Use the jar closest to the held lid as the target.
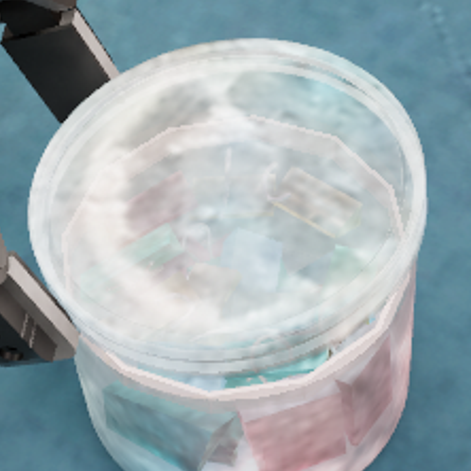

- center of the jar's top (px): (233, 247)
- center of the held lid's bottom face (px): (229, 213)
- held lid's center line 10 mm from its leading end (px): (223, 189)
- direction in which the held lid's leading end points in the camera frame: [0.17, 0.54, 0.82]
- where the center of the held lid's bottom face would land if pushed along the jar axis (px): (232, 242)
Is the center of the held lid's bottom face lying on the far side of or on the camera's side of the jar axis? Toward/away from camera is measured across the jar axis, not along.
far side
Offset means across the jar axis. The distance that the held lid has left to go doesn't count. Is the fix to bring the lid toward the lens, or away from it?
Toward the lens, 1.5 mm.
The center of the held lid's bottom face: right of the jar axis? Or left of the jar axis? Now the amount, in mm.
left, 0.1 mm
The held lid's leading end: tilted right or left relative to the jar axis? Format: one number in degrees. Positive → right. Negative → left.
+4
